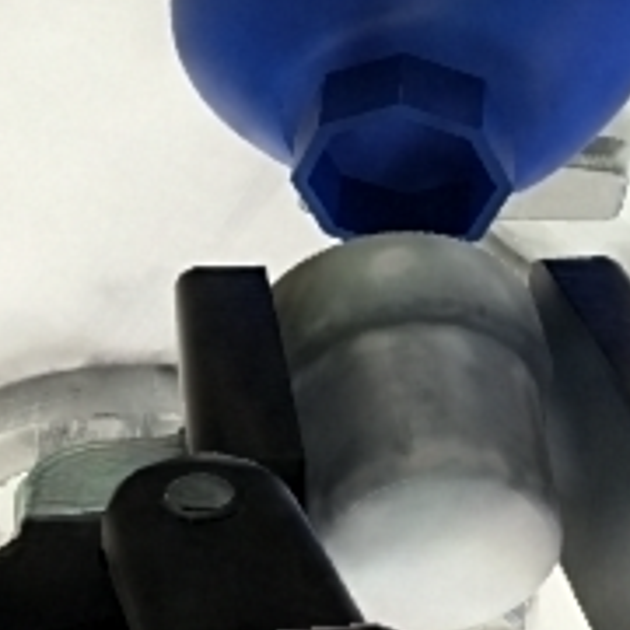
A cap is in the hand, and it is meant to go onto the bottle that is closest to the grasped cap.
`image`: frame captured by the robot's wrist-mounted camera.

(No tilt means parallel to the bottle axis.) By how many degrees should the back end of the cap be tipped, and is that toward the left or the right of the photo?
12°, toward the left.

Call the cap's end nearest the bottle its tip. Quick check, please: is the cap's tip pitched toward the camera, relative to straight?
No
